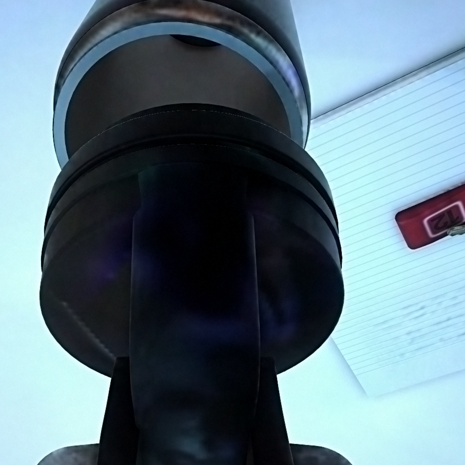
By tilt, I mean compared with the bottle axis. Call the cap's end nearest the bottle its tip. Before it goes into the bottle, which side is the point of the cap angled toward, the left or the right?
It's angled toward the left.

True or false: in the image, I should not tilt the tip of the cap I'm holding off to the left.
True

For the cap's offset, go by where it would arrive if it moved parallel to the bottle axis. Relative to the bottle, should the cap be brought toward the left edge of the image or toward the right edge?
It should be brought toward the left edge.

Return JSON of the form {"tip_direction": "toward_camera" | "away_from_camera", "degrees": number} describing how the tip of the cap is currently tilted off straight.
{"tip_direction": "toward_camera", "degrees": 10}

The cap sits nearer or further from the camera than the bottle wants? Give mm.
Further, 4.3 mm.

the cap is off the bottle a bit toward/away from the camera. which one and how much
away, 4.3 mm

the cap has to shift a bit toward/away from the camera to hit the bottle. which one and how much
toward, 4.3 mm
